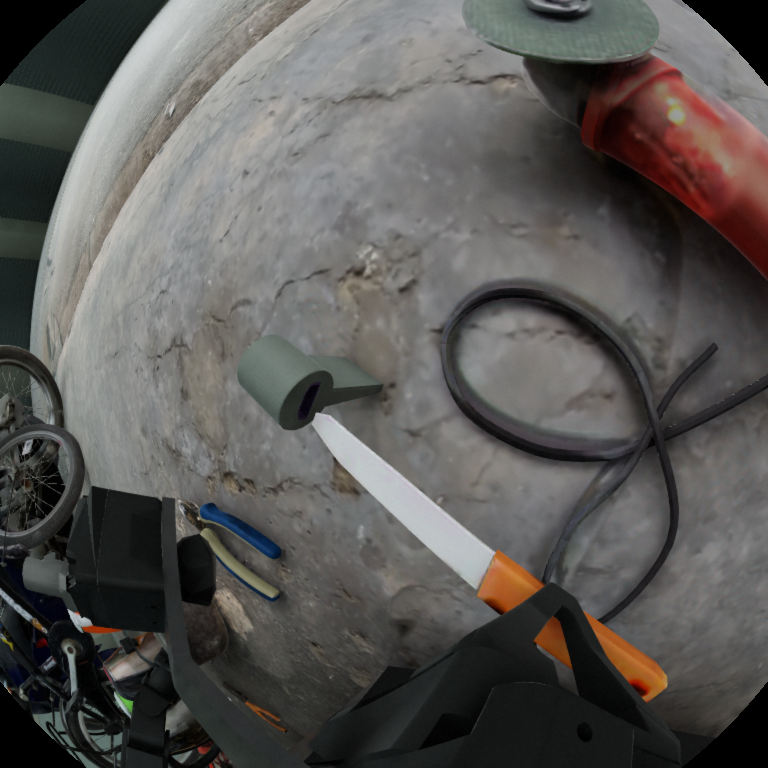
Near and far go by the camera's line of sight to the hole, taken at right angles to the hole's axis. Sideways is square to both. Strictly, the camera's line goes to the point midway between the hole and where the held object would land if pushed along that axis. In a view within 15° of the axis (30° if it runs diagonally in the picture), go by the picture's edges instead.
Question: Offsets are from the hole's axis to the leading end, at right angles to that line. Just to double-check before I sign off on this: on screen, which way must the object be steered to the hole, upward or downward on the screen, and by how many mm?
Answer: Upward, 3.9 mm
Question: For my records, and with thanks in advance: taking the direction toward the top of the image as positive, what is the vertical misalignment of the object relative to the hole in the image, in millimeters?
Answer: -3.9 mm
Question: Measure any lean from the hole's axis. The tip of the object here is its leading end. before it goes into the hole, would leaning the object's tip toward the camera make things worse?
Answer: no
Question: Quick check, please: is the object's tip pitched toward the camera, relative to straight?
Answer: No
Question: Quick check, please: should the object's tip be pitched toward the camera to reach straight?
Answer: Yes
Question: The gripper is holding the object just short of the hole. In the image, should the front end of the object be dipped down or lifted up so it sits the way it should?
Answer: down
